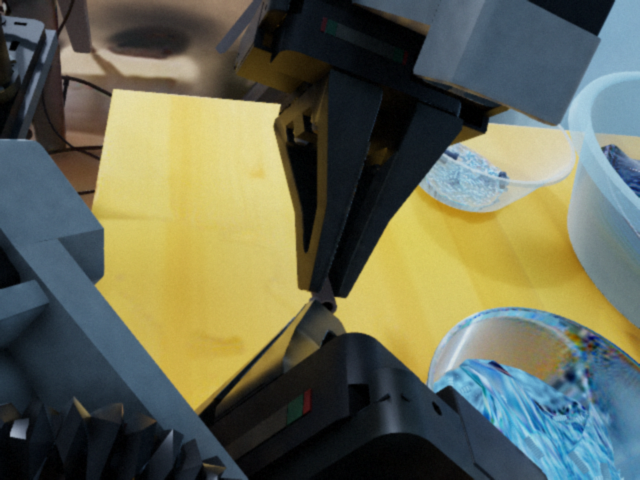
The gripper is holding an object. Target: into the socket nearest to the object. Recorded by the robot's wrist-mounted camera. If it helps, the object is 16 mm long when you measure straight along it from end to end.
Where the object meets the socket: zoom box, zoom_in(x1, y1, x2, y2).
zoom_in(270, 260, 370, 360)
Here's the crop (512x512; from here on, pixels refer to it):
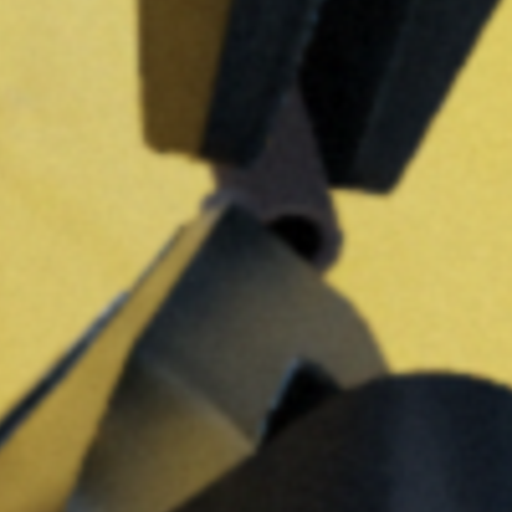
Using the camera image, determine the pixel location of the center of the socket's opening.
x=288, y=247
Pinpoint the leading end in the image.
x=228, y=212
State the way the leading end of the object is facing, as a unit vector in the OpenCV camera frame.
[0.04, -0.52, 0.86]
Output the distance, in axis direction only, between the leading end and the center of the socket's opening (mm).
1.8 mm
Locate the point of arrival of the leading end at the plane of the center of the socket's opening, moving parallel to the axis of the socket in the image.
x=225, y=196
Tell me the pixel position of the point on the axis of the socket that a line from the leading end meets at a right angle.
x=292, y=264
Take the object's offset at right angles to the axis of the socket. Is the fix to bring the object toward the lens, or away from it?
Away from the lens, 6.2 mm.
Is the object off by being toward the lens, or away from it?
Toward the lens, 6.2 mm.
